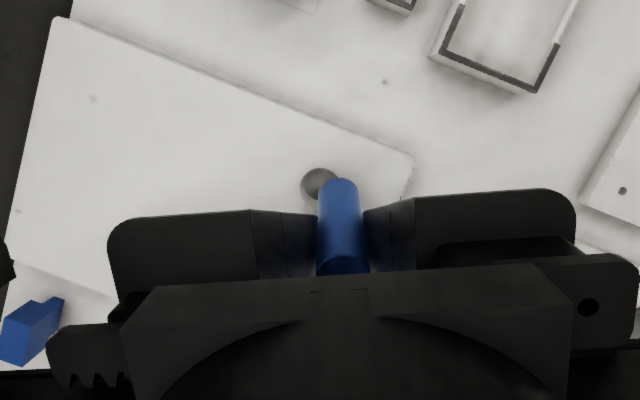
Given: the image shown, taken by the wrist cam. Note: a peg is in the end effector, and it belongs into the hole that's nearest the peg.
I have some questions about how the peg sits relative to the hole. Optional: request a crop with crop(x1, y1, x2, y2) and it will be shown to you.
crop(250, 140, 410, 300)
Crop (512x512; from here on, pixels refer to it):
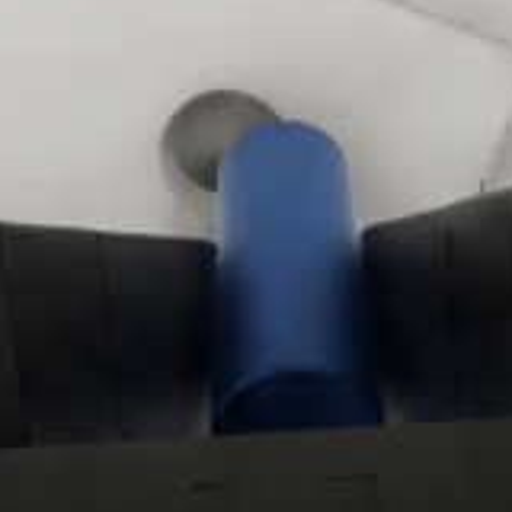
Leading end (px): (283, 177)
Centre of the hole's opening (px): (225, 155)
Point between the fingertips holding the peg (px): (302, 270)
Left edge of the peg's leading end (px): (218, 177)
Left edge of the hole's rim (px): (158, 155)
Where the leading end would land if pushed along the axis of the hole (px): (284, 167)
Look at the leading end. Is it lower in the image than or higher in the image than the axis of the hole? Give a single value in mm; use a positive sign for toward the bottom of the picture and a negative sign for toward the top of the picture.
1
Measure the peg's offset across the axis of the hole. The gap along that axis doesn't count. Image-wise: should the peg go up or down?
Up
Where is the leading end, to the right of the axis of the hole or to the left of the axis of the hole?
Right
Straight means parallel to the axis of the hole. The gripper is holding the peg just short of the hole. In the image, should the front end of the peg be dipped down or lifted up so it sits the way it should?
down
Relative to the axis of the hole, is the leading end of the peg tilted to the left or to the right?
Left
